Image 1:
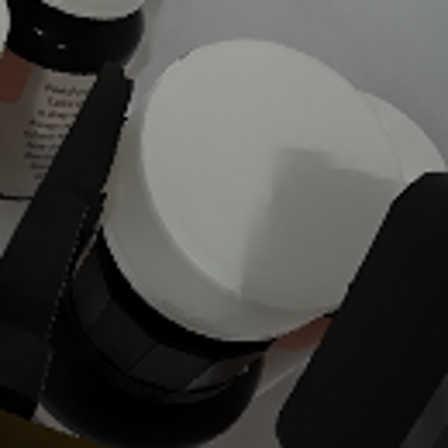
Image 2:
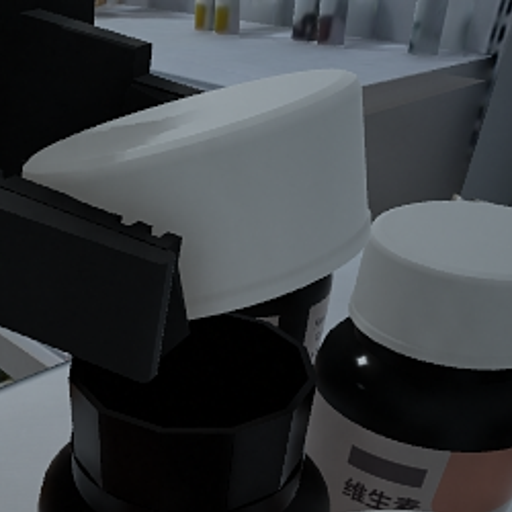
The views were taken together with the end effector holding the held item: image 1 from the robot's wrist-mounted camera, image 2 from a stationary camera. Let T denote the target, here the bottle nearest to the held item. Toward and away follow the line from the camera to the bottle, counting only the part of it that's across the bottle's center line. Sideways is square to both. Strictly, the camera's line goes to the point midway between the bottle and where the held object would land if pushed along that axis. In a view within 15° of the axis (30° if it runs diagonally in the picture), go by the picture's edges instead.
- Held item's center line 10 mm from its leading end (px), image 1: (259, 186)
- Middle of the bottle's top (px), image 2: (190, 362)
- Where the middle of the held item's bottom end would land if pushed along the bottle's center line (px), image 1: (193, 256)
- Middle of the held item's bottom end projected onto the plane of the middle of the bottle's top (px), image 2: (199, 358)
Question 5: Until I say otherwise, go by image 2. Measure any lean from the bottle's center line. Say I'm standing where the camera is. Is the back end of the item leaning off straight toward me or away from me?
Away
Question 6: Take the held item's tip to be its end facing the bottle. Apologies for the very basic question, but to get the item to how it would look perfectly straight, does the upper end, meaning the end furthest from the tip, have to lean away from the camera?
No
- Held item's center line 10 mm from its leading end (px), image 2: (193, 189)
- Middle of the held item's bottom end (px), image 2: (206, 259)
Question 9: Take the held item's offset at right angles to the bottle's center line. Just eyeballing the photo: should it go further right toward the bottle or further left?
It should go further left.
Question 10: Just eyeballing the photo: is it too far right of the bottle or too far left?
It's too far right.
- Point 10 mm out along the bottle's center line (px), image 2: (193, 306)
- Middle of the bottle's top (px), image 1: (201, 262)
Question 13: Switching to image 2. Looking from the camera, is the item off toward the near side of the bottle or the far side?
Far side
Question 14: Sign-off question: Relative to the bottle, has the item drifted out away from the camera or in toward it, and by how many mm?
Out away from the camera, 1.2 mm
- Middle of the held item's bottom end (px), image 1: (233, 207)
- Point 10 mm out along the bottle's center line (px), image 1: (224, 235)
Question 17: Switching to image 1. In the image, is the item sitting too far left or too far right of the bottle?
Left
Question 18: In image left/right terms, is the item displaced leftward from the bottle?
Yes
